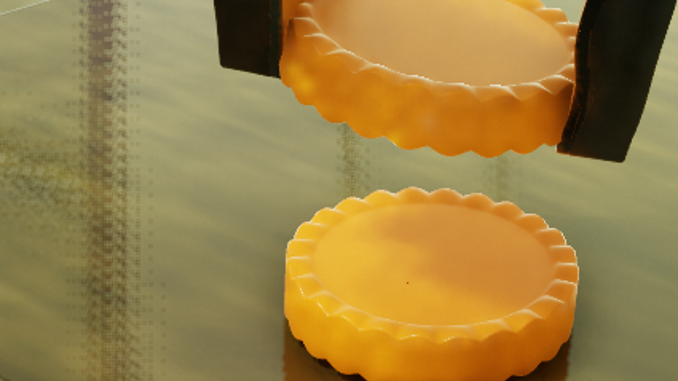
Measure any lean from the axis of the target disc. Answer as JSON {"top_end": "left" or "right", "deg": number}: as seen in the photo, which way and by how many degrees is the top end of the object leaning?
{"top_end": "right", "deg": 6}
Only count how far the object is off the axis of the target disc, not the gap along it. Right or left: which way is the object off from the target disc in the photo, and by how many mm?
Left, 1 mm
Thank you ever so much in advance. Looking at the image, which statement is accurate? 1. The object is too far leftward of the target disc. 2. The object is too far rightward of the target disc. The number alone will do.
1
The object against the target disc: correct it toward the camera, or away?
away
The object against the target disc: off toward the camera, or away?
toward the camera
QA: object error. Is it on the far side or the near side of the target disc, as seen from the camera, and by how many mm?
Near side, 1 mm
